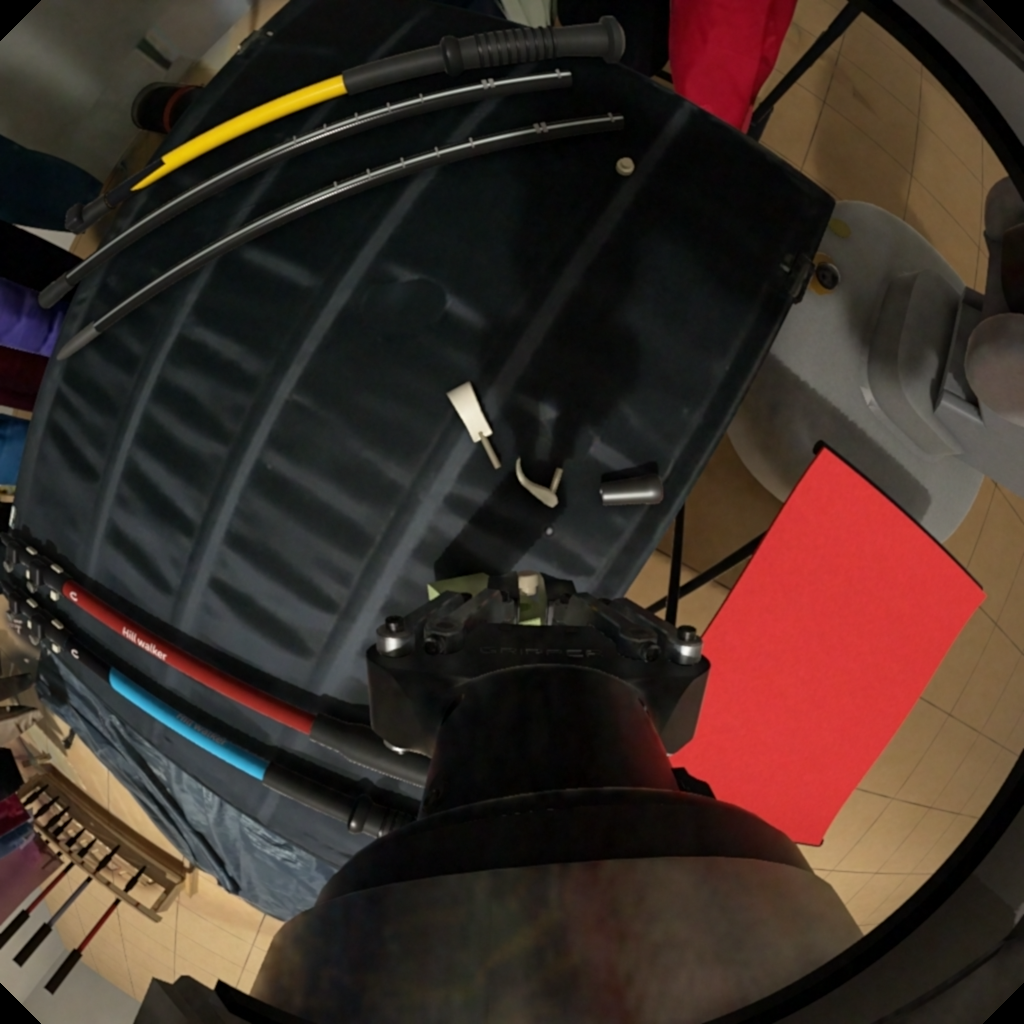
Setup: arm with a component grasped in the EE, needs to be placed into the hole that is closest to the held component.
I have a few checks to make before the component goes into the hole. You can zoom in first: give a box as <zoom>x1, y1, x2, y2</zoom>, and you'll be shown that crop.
<zoom>490, 530, 590, 630</zoom>
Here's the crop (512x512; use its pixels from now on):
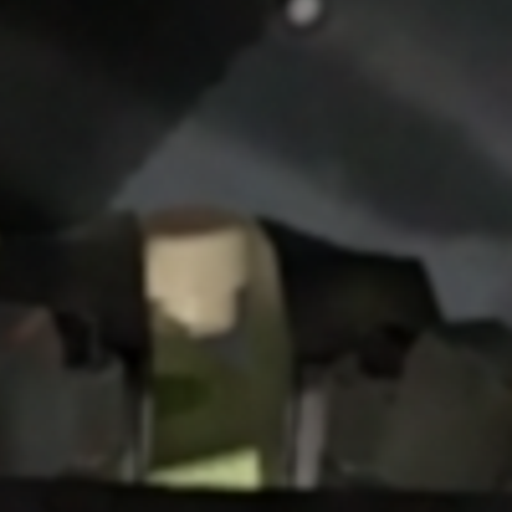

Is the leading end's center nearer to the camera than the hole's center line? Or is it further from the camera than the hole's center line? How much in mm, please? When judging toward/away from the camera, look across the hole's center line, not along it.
2.3 mm nearer

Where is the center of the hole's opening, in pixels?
[150, 396]

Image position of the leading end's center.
[194, 322]

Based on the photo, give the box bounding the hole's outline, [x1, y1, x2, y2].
[81, 374, 219, 419]

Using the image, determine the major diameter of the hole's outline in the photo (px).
138

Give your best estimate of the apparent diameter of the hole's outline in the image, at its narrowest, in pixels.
44

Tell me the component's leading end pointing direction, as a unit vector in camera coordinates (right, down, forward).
[0.08, 0.99, 0.15]

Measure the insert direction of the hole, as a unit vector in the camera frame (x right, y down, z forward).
[0.09, 0.99, 0.13]

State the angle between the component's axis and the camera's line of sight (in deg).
72

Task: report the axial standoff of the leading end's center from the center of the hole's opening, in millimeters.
7.9

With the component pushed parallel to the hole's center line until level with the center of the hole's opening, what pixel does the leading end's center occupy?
[200, 399]

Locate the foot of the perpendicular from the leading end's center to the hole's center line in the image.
[143, 319]

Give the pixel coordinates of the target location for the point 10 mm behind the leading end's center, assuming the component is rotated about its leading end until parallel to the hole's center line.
[185, 221]

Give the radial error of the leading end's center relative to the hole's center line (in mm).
5.3
